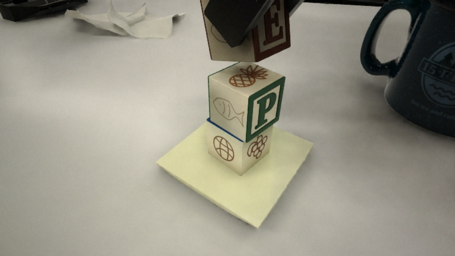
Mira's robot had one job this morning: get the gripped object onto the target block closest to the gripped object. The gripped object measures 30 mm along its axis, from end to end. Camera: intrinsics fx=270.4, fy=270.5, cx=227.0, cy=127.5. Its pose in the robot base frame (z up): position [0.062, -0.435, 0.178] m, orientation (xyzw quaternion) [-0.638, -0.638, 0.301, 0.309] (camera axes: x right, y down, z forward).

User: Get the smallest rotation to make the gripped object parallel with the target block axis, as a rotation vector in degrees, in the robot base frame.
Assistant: [-10, 12, 0]

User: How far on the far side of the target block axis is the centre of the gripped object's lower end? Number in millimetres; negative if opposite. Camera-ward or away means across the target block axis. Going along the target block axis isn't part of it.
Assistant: 3

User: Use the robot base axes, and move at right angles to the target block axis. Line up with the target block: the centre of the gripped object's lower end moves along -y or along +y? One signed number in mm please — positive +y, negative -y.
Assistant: -2

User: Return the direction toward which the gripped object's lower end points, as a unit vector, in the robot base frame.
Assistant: [0.21, 0.17, -0.96]

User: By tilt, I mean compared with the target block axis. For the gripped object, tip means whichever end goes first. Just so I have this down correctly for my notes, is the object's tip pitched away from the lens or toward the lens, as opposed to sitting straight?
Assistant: Toward

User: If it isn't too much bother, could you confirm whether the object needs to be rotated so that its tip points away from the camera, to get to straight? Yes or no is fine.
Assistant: Yes

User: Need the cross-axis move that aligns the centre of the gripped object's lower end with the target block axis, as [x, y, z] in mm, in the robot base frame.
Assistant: [3.3, -1.7, 0.0]

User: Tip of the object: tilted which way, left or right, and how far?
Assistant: 11° to the right
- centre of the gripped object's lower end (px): [250, 53]
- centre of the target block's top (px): [246, 75]
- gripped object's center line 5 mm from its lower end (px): [249, 44]
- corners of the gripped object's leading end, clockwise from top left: [210, 60], [246, 47], [291, 46], [256, 63]
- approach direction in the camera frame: [-0.01, 0.78, 0.63]
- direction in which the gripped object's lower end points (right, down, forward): [0.16, 0.88, 0.44]
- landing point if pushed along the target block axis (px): [249, 73]
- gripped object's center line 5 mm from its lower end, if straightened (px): [251, 44]
